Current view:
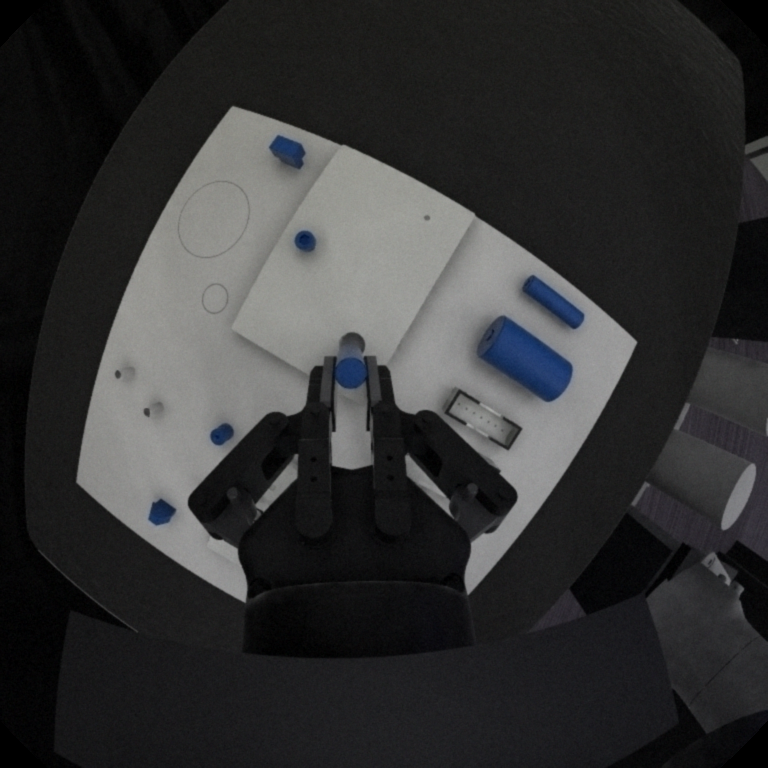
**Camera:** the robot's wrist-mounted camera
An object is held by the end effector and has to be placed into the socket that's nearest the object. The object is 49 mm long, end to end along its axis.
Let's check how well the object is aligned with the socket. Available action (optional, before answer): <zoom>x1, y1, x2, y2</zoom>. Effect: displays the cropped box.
<zoom>290, 310, 390, 410</zoom>
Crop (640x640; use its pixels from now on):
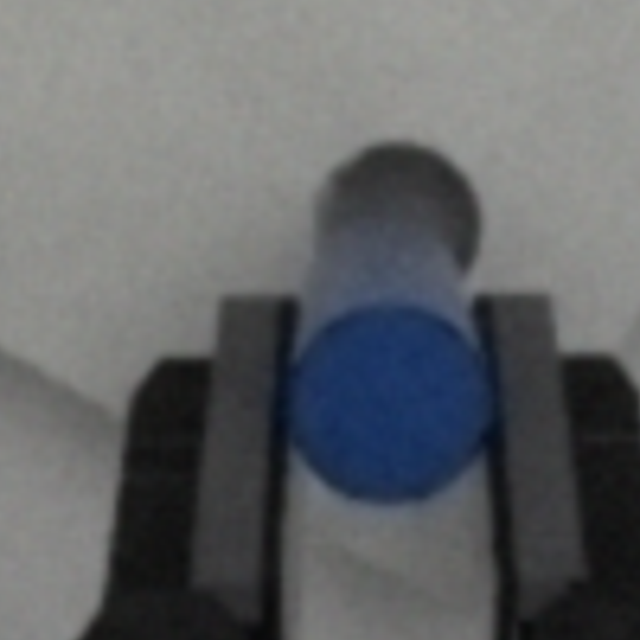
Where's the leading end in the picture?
(382, 297)
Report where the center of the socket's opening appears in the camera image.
(395, 227)
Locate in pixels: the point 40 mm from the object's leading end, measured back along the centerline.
(388, 383)
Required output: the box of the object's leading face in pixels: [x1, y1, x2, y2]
[301, 217, 462, 376]
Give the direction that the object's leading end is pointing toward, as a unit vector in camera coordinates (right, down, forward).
[-0.11, -0.25, 0.96]
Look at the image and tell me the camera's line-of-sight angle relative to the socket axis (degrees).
6 degrees
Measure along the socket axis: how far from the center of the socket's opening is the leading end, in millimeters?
Hard to tell when looking along the axis: roughly 0 to 23 mm. A look from the side would help.
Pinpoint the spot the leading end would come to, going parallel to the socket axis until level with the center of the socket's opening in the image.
(386, 294)
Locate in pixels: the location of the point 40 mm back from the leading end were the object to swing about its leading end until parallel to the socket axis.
(336, 336)
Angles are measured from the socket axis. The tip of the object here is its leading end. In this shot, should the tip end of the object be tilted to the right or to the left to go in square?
It should be tilted to the right.
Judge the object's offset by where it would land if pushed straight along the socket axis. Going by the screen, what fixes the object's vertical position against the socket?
Bring it higher
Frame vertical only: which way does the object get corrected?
Toward the top
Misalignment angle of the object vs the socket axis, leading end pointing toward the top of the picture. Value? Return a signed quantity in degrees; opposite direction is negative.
6
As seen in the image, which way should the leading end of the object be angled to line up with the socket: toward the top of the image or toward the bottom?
bottom
